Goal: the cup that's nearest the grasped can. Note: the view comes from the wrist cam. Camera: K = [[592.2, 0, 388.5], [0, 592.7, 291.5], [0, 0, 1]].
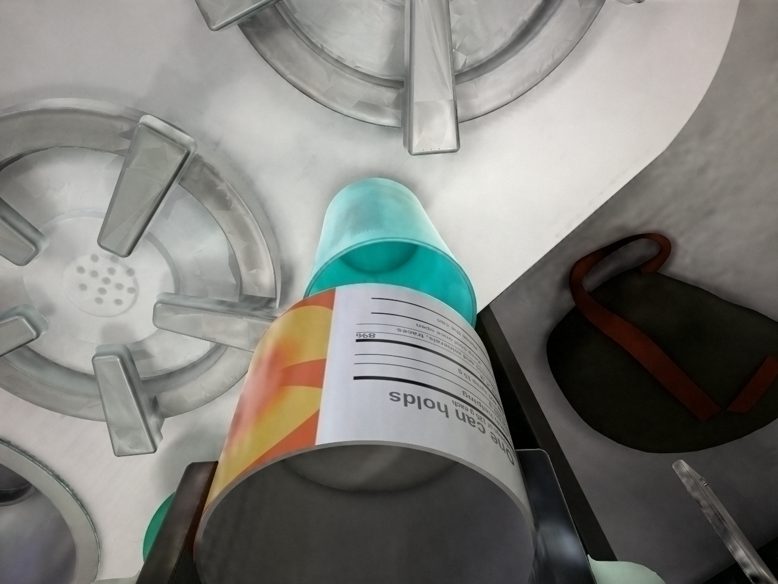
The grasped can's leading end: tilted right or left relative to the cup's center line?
Right
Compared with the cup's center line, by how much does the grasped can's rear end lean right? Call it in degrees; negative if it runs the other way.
-4
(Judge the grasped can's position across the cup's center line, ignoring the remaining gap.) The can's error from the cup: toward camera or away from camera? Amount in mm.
Away from camera, 14.2 mm.
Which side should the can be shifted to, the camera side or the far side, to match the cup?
The camera side, 14.2 mm.
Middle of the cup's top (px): [389, 320]
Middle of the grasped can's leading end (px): [371, 386]
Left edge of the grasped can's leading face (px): [252, 396]
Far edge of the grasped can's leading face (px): [383, 473]
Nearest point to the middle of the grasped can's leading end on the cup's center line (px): [392, 339]
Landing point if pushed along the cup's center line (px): [369, 365]
